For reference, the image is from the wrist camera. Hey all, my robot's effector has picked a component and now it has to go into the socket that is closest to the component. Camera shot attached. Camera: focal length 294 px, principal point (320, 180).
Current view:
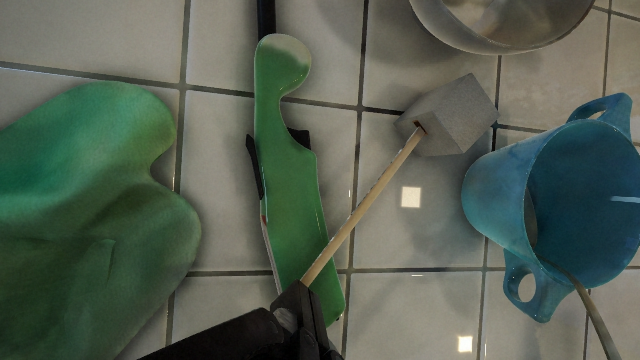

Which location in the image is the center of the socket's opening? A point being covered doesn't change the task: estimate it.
(420, 127)
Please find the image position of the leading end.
(421, 129)
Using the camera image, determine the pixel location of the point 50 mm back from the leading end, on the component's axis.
(374, 190)
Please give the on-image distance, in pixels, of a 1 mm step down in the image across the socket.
1.6
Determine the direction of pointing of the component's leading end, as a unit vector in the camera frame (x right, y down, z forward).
[0.62, -0.75, 0.21]
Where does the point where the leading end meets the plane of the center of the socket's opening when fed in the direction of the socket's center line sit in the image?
(423, 128)
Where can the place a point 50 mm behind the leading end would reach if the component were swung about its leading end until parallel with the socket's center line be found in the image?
(365, 183)
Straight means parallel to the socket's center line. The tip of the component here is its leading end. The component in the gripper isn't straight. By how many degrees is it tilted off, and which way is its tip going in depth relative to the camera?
2°, tip away from the camera
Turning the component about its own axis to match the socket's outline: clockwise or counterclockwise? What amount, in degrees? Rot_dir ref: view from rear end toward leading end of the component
Unclear from this view: probably between 21° clockwise and 23° counterclockwise. I'd look again from closer, or from another side.
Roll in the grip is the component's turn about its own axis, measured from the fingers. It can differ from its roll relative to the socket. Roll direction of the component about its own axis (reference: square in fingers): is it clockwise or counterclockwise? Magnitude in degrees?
Unclear from this view: somewhere between 18° clockwise and 26° counterclockwise. A closer look or another angle would help.
